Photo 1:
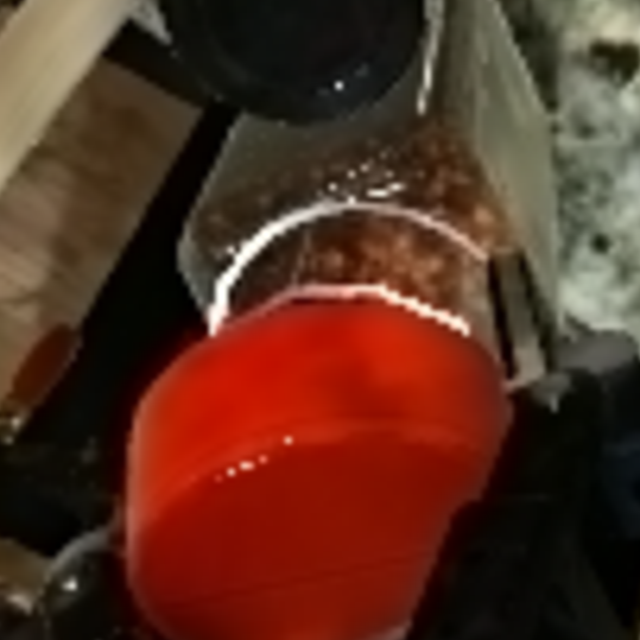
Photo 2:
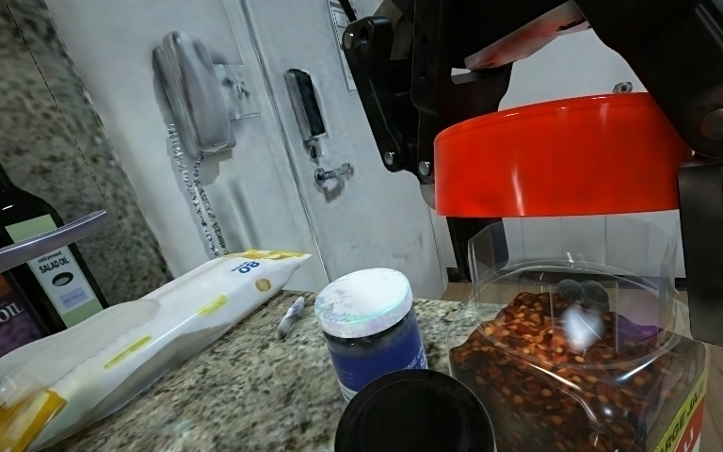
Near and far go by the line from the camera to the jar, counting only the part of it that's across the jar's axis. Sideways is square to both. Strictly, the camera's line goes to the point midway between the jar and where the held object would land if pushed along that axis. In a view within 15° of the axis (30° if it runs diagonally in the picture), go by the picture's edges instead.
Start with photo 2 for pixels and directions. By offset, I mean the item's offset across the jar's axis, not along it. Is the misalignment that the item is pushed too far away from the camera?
No
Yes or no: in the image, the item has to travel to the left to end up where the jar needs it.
No
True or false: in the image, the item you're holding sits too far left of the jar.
True
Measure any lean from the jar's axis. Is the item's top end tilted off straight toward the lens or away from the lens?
Away from the lens, 17 degrees.
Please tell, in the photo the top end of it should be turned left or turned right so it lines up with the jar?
left
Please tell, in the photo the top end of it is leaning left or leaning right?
right
